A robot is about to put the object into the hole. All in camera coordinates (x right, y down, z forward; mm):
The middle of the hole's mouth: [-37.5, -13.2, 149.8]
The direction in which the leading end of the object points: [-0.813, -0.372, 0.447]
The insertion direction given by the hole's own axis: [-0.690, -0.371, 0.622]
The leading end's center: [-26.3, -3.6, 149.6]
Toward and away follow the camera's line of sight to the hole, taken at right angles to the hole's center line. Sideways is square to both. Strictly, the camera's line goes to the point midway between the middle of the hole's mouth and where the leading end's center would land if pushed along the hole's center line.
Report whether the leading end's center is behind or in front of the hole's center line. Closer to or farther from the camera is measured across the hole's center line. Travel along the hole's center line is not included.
behind
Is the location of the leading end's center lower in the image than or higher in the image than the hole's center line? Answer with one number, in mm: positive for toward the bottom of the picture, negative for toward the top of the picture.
2
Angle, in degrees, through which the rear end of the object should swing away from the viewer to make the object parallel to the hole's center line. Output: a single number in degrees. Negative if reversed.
-11.6
